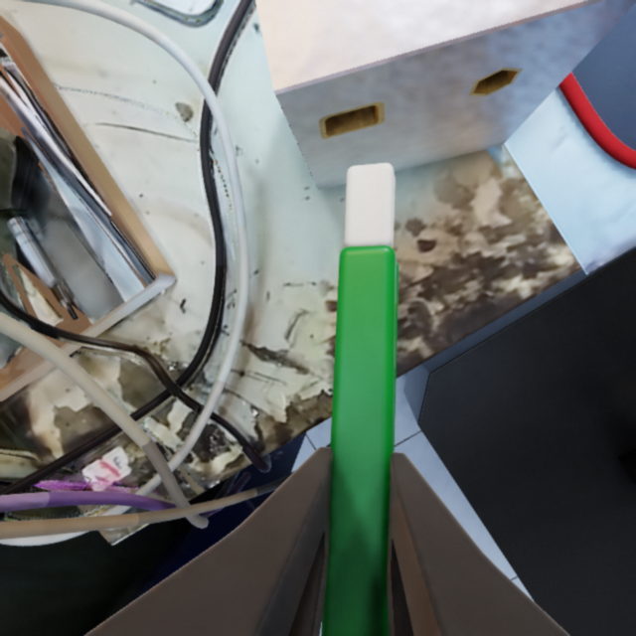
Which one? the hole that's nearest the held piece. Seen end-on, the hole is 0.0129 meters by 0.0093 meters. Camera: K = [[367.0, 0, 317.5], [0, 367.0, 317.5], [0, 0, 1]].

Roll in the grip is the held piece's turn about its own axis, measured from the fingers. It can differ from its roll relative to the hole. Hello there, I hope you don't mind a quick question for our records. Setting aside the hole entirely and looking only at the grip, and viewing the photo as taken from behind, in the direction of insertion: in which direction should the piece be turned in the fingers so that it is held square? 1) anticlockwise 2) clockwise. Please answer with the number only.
2
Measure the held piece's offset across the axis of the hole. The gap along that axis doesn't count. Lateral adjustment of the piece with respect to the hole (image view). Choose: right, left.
Left
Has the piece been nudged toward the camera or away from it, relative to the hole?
Toward it
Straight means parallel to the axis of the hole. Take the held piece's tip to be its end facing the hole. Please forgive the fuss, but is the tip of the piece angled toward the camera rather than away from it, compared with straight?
No
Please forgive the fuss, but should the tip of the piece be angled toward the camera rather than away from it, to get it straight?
Yes
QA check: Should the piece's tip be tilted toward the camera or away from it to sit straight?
The tip should be tilted 9° toward the camera.
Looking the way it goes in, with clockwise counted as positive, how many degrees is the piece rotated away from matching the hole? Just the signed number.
-8
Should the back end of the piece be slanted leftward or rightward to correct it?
It should be slanted rightward.
